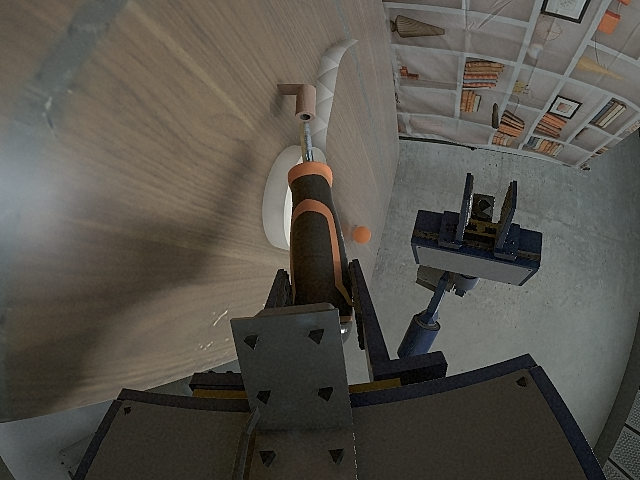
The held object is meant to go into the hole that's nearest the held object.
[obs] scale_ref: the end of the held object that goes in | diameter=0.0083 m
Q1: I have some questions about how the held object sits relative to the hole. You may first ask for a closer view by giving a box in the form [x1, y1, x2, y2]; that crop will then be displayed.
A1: [250, 70, 350, 170]
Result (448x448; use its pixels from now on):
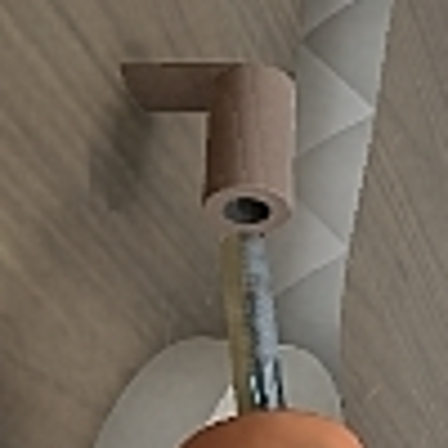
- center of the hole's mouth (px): (247, 211)
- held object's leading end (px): (243, 245)
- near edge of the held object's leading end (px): (243, 230)
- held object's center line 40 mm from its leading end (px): (261, 417)
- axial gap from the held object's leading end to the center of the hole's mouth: 12.2 mm
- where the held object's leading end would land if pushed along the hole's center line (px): (245, 192)
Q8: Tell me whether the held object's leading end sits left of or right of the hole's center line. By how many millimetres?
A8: left, 0.5 mm
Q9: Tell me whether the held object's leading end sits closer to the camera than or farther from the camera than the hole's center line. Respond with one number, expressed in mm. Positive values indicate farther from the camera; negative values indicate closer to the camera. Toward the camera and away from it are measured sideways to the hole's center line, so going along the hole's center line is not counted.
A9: -6.5
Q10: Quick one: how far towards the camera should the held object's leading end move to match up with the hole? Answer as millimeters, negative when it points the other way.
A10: -6.5
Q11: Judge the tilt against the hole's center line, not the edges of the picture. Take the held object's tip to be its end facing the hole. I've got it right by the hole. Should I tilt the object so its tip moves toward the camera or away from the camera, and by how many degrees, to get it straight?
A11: Tip toward the camera, 12°
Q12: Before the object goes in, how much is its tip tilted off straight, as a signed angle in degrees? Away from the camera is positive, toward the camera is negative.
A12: +12°
